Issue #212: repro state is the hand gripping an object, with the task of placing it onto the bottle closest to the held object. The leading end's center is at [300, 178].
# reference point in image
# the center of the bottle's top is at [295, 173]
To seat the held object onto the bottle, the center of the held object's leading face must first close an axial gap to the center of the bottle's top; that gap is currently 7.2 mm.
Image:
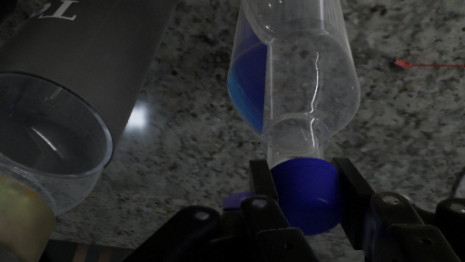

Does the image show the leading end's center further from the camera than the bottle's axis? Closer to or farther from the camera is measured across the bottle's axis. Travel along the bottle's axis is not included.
No
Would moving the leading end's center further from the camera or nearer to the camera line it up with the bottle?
Further
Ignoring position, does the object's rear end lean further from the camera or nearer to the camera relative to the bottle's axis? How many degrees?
Further, 7.4 degrees
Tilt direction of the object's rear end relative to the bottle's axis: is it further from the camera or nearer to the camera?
Further
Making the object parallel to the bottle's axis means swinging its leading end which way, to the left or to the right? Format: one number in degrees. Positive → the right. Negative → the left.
5.8
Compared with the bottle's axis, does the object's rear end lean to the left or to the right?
Right
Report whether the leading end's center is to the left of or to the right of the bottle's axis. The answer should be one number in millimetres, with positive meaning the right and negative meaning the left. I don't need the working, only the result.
2.0
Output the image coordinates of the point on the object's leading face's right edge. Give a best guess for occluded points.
[337, 174]
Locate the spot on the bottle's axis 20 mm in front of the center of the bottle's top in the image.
[296, 211]
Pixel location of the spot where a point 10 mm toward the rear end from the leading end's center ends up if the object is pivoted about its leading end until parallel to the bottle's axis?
[301, 198]
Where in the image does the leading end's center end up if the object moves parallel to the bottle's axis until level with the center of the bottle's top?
[300, 165]
